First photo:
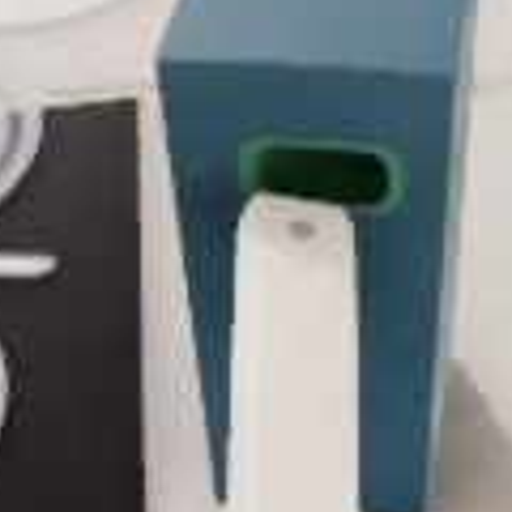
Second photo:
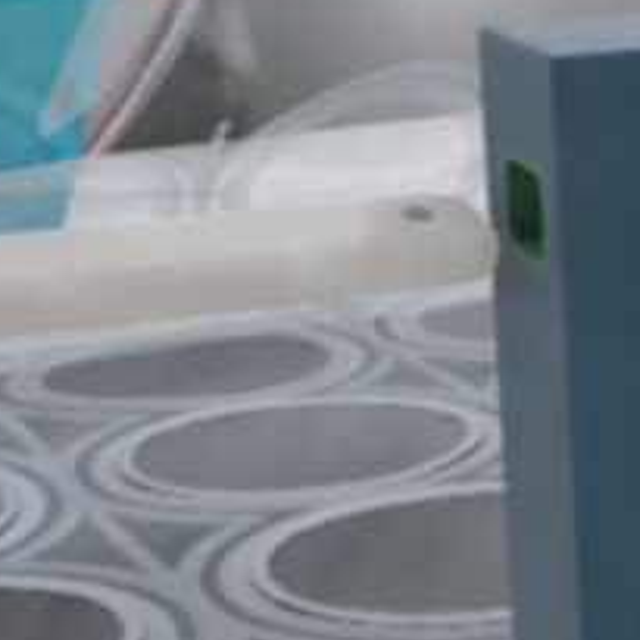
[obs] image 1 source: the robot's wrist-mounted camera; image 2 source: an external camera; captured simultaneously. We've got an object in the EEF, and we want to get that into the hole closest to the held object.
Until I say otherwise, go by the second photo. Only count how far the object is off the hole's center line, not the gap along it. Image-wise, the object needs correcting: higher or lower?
Higher

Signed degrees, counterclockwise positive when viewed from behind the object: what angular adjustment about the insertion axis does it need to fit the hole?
+15

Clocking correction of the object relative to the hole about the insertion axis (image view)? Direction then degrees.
CCW 15 deg

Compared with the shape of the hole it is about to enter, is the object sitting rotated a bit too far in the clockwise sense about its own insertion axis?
Yes

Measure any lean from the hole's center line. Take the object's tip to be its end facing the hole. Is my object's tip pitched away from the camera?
Yes.

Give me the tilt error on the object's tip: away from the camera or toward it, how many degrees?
Away from the camera, 8°

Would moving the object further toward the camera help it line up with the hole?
Yes
